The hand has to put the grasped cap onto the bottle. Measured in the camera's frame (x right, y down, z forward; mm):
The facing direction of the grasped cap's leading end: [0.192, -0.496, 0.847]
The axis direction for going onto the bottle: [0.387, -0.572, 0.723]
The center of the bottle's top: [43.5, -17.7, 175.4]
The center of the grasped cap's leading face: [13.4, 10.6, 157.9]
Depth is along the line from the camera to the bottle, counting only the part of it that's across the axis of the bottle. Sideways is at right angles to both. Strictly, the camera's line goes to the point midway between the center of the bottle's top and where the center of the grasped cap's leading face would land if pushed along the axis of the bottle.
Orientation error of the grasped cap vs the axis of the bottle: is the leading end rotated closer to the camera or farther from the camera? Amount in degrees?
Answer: 11 deg farther
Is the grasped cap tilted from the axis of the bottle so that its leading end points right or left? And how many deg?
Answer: 9 deg left
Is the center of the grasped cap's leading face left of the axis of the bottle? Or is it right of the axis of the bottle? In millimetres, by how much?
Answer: 12.4 mm left
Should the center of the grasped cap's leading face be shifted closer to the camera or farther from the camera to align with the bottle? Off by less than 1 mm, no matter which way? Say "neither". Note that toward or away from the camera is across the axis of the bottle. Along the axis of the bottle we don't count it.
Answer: closer
